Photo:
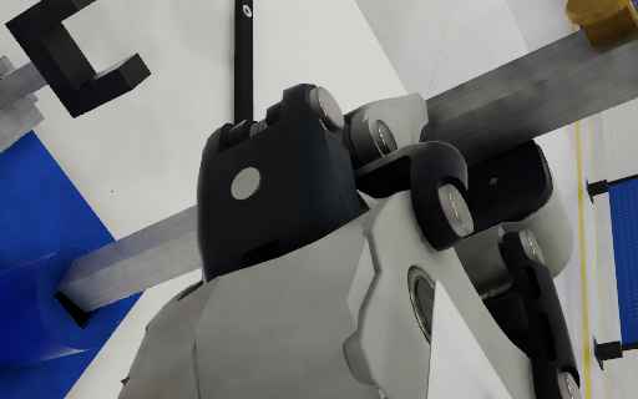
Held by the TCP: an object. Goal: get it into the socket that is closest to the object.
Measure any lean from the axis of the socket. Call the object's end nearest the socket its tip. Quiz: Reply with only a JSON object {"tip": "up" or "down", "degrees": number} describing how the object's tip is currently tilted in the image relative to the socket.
{"tip": "down", "degrees": 3.8}
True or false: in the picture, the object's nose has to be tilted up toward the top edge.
True
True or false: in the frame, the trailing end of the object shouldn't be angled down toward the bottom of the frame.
False
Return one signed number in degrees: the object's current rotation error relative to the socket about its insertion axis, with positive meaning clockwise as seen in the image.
-9.4
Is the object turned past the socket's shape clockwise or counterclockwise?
counterclockwise
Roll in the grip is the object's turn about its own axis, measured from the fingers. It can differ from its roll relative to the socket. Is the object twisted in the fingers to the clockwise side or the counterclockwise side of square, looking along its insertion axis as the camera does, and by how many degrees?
the counterclockwise side, 6.2 degrees
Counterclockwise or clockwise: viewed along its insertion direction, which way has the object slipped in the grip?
It has slipped counterclockwise in the grip.
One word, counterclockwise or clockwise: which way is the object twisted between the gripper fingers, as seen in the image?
counterclockwise
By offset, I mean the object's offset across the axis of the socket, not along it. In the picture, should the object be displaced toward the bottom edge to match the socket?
Yes
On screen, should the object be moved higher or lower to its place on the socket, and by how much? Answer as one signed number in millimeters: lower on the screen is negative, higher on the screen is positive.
-4 mm
